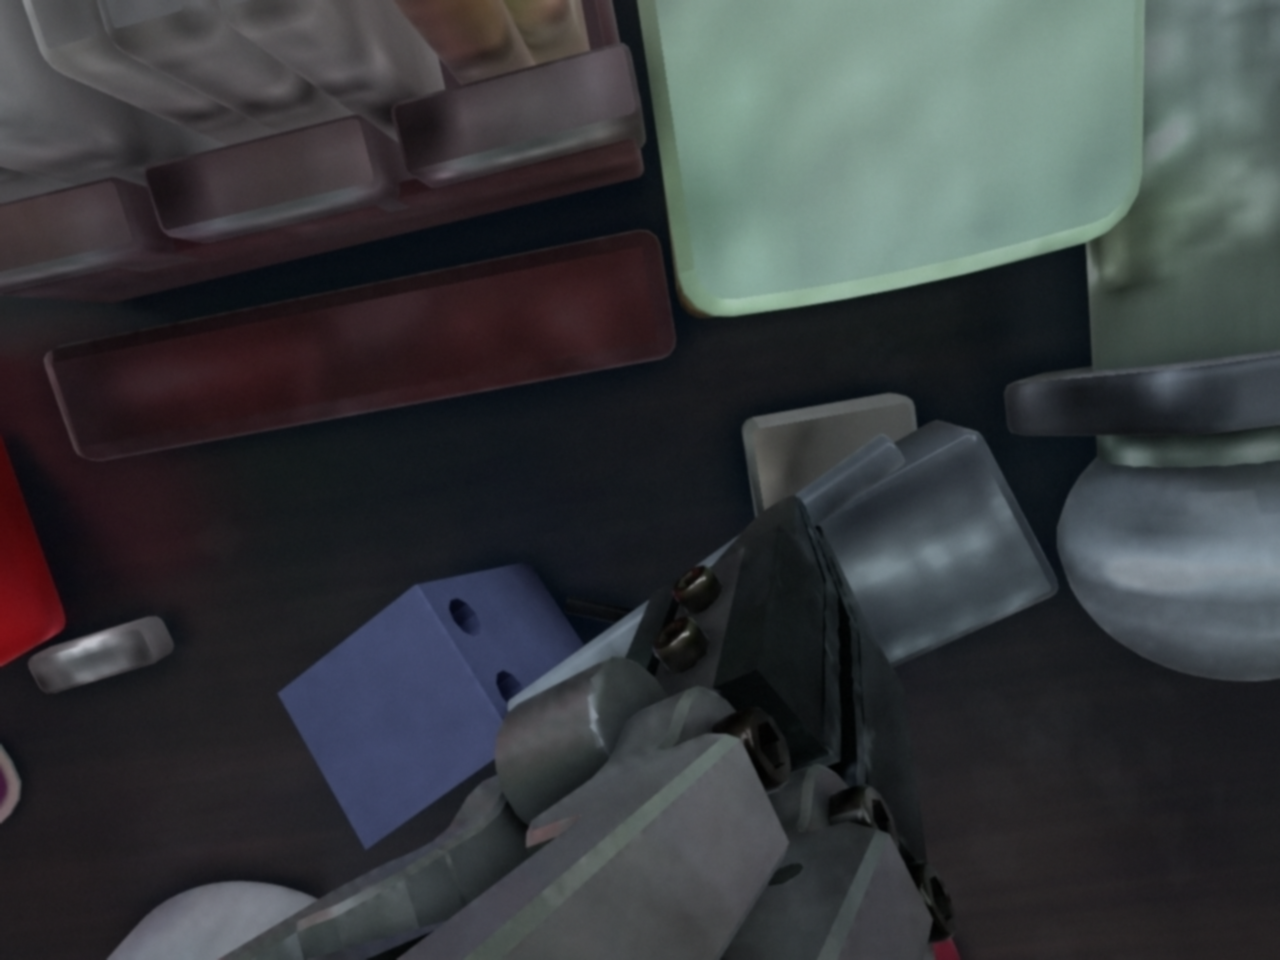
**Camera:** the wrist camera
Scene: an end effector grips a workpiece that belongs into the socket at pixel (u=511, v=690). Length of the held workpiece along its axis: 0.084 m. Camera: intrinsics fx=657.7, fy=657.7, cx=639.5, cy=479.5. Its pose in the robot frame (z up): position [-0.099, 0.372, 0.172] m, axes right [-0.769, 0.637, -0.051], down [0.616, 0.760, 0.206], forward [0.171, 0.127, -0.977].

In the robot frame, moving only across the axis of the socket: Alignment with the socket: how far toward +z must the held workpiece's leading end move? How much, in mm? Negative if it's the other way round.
-8.3
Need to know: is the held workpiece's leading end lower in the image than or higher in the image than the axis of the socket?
lower
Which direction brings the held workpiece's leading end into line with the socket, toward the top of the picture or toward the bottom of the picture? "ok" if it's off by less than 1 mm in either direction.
up
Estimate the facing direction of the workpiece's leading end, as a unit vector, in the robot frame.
[1.00, -0.02, -0.02]
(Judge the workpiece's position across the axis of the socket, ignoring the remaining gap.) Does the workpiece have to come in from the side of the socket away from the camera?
No
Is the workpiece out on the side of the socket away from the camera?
No
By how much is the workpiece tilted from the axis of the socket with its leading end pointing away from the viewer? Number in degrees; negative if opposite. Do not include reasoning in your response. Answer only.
+1
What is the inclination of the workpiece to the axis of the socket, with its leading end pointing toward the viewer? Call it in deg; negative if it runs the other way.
-1
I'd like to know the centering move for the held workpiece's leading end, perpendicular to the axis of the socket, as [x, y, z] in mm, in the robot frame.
[0.0, -2.1, -8.3]
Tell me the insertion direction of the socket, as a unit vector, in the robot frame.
[1.00, -0.02, 0.00]
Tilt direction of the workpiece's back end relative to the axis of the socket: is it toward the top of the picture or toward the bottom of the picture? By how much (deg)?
0°
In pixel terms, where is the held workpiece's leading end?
(517, 714)
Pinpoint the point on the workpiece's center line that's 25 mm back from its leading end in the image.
(619, 642)
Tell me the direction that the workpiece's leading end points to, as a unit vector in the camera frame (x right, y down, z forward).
[-0.78, 0.60, 0.18]
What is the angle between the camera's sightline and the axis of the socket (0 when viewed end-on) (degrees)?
61
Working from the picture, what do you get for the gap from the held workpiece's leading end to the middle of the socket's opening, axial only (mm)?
2.3
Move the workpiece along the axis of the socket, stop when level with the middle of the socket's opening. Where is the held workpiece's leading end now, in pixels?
(508, 721)
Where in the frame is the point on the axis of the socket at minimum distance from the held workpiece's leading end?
(520, 684)
